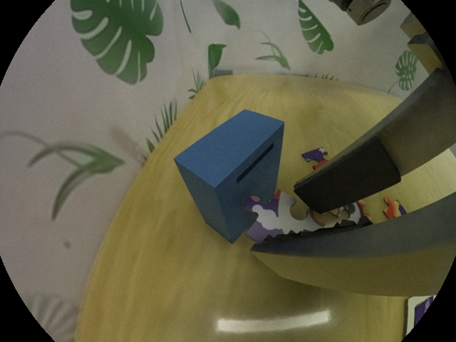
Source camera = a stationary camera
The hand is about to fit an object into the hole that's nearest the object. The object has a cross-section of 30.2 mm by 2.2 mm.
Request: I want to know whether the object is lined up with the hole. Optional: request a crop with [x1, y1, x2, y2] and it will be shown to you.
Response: [170, 120, 350, 300]
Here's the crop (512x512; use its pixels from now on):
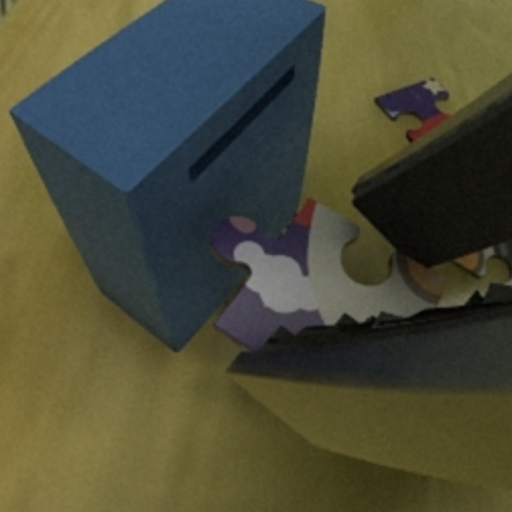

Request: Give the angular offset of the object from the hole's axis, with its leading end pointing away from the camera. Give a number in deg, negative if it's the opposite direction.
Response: -5

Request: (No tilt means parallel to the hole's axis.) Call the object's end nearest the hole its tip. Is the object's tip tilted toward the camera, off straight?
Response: Yes.

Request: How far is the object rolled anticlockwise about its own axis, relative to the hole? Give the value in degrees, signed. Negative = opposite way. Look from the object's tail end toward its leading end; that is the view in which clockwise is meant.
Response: -2

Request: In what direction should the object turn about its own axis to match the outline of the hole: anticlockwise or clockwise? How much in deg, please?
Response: Anticlockwise, 2°

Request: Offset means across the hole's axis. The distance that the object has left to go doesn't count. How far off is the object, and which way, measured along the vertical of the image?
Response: 19.4 mm toward the bottom

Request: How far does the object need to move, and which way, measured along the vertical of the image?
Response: 19.4 mm toward the top
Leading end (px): [215, 228]
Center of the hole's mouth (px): [248, 118]
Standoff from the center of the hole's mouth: 3.2 mm
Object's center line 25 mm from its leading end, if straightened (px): [337, 303]
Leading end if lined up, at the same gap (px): [263, 125]
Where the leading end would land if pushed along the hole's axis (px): [201, 219]
